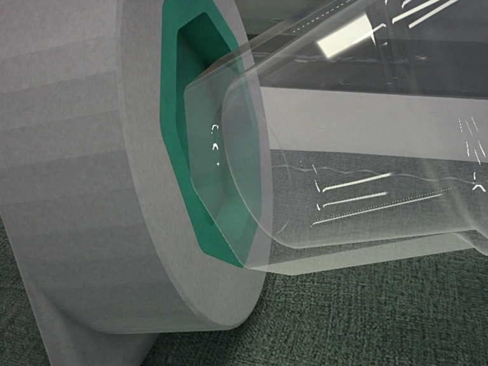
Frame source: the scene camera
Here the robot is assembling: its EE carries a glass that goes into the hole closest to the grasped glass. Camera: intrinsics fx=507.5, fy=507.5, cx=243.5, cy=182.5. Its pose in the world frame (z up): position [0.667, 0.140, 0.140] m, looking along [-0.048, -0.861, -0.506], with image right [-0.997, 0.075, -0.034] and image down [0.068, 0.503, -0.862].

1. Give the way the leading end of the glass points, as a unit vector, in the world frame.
[0.81, -0.35, -0.47]
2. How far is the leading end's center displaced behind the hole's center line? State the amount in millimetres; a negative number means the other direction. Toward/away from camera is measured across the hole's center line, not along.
-11.2
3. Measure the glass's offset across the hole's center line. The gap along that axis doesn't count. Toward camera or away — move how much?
11.2 mm away from the camera.
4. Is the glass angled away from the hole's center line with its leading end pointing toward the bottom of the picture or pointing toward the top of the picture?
down
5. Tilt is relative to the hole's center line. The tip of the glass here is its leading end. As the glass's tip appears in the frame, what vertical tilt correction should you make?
Tip tilted up
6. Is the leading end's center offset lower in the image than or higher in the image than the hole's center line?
lower
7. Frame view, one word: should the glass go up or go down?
up
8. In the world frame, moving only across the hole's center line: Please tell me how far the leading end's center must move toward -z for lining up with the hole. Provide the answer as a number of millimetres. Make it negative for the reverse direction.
-7.4
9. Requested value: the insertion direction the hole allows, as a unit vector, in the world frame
[0.94, -0.26, -0.22]
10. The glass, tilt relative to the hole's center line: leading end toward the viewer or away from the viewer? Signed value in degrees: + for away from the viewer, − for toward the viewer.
13
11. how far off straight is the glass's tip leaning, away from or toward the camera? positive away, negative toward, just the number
+13°
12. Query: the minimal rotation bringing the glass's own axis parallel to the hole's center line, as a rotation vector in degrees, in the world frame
[-3, -15, 7]
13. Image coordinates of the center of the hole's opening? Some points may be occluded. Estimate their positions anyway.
(222, 127)
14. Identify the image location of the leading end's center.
(254, 167)
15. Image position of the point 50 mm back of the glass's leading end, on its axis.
(425, 105)
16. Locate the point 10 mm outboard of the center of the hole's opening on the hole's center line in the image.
(252, 122)
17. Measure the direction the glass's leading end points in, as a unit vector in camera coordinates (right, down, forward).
[-0.82, 0.28, 0.50]
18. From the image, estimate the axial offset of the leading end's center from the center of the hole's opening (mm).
11.8 mm
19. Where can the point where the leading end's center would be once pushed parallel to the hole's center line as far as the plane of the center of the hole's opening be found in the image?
(217, 172)
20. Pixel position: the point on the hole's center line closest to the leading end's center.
(258, 122)
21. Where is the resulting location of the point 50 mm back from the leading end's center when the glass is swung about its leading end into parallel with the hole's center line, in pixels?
(436, 142)
